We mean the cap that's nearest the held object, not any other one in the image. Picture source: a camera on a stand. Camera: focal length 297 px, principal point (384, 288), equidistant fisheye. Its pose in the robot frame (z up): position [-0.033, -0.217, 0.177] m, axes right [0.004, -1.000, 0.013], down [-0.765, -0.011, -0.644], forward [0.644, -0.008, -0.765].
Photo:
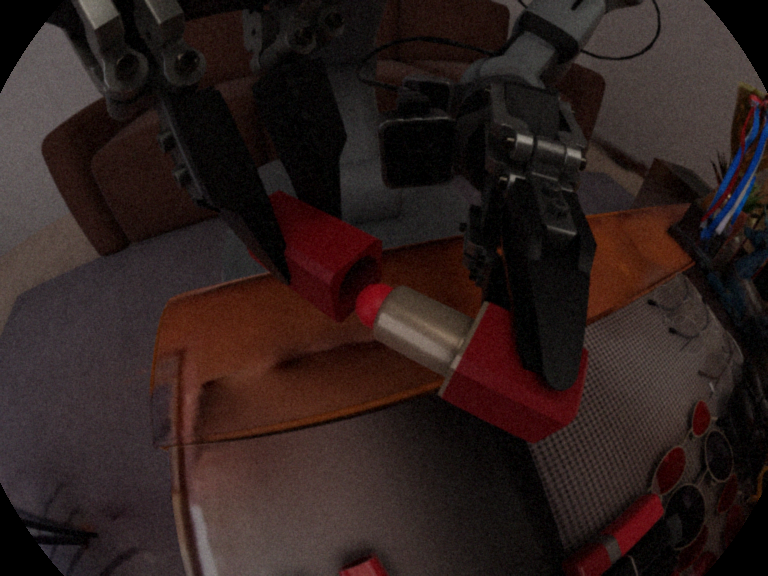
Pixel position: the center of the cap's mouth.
(358, 282)
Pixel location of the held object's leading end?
(360, 297)
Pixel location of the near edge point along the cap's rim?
(346, 273)
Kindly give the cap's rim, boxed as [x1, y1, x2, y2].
[338, 254, 377, 308]
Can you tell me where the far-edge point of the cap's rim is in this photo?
(369, 289)
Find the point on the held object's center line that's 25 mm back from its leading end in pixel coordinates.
(445, 340)
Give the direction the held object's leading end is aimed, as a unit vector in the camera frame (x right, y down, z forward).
[-0.84, -0.41, 0.35]
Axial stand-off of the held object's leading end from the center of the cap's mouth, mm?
3.7 mm
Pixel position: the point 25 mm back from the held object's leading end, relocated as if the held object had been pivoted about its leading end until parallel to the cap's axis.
(440, 348)
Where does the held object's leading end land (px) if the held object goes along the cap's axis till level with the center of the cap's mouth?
(350, 290)
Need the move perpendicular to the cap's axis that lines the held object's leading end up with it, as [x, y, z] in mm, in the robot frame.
[2.8, -2.2, 0.2]
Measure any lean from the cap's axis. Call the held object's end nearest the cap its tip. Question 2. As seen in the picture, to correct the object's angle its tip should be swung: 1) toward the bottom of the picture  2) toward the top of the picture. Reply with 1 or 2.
2
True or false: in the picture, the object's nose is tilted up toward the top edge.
False
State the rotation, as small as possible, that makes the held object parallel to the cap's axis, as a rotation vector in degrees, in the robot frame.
[1, -1, -5]
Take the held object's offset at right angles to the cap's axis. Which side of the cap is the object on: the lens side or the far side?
the lens side
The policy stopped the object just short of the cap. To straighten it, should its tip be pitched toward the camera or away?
Its tip should be pitched away from the camera.
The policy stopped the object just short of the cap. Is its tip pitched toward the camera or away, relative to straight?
Its tip is pitched toward the camera.
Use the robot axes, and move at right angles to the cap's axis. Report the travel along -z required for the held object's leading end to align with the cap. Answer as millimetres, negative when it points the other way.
-0.2
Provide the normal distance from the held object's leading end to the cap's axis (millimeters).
3.6
